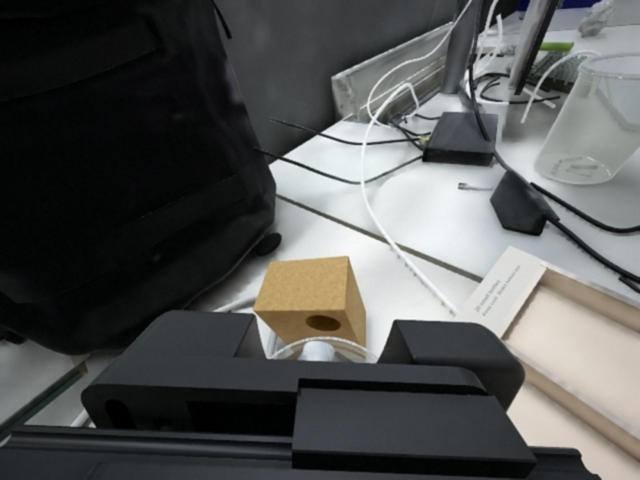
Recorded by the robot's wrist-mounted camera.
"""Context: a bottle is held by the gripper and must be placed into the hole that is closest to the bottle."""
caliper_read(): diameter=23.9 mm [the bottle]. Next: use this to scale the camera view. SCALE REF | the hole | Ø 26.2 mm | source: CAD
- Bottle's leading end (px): (319, 348)
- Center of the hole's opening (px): (322, 323)
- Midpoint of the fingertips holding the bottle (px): (316, 356)
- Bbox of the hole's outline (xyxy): [305, 315, 340, 331]
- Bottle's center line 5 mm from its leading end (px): (318, 355)
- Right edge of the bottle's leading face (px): (334, 350)
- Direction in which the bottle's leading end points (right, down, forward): [0.12, -0.63, 0.77]
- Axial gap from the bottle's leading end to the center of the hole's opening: 16.6 mm
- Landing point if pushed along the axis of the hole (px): (322, 324)
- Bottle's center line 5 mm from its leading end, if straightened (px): (318, 355)
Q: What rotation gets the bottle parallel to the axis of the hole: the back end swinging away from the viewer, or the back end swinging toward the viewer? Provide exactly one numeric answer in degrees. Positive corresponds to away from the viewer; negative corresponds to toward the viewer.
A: +7
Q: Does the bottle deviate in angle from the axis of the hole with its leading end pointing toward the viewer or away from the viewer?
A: Away
